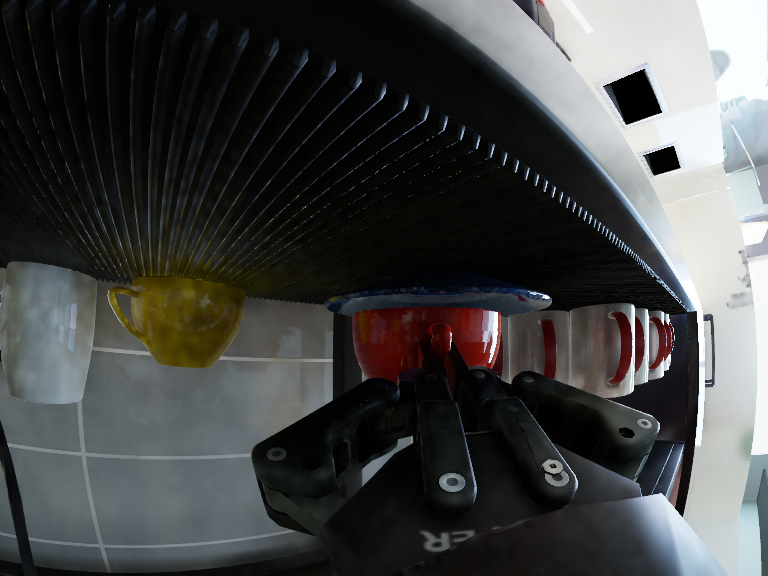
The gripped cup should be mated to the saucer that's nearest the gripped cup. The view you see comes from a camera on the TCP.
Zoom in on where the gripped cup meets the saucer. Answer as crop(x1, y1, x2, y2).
crop(190, 60, 660, 530)
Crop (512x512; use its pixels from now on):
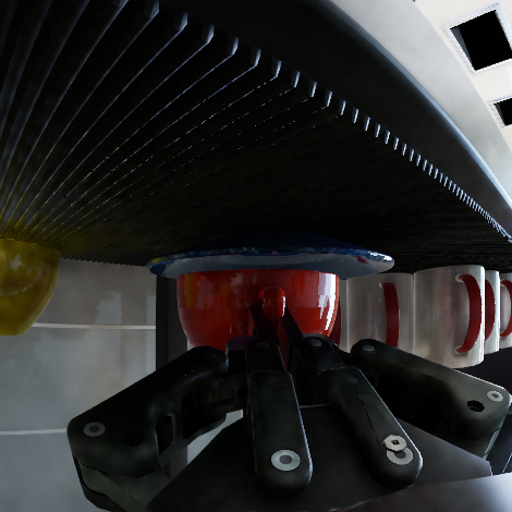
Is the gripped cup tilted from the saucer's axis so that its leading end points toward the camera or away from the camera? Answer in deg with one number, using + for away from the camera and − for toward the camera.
0.0
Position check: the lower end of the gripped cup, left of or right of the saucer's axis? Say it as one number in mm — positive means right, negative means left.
-5.5
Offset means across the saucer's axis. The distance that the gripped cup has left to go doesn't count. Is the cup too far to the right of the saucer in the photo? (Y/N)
N
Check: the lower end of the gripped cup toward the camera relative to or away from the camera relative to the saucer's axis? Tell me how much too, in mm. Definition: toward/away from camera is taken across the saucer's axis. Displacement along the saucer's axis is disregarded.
Can't tell exactly from this view: probably between 15.0 mm toward and 9.0 mm away. A closer look or another angle would help.
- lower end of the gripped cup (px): [258, 277]
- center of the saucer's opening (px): [267, 271]
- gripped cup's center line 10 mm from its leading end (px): [257, 294]
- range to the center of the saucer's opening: 22.3 cm
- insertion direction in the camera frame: [0.00, -0.99, 0.17]
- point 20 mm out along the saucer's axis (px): [267, 305]
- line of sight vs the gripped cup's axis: 84.6 degrees
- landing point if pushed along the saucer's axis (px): [257, 271]
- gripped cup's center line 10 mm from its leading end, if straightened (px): [258, 294]
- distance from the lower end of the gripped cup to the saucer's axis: 5.6 mm
